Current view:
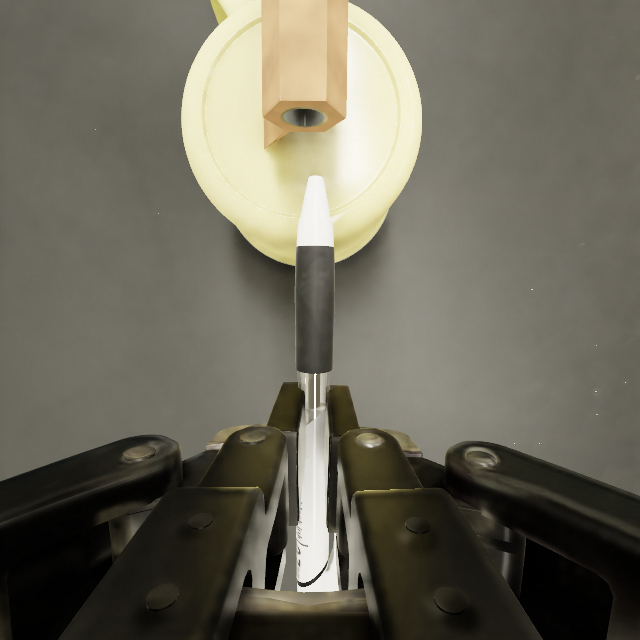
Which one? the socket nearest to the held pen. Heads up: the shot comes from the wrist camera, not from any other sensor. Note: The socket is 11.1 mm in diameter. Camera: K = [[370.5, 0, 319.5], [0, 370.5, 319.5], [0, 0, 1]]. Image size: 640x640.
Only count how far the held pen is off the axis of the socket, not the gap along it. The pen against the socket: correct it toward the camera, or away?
away
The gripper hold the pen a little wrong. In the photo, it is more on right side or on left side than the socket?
Right side
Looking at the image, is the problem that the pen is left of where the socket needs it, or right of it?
It's right of it.
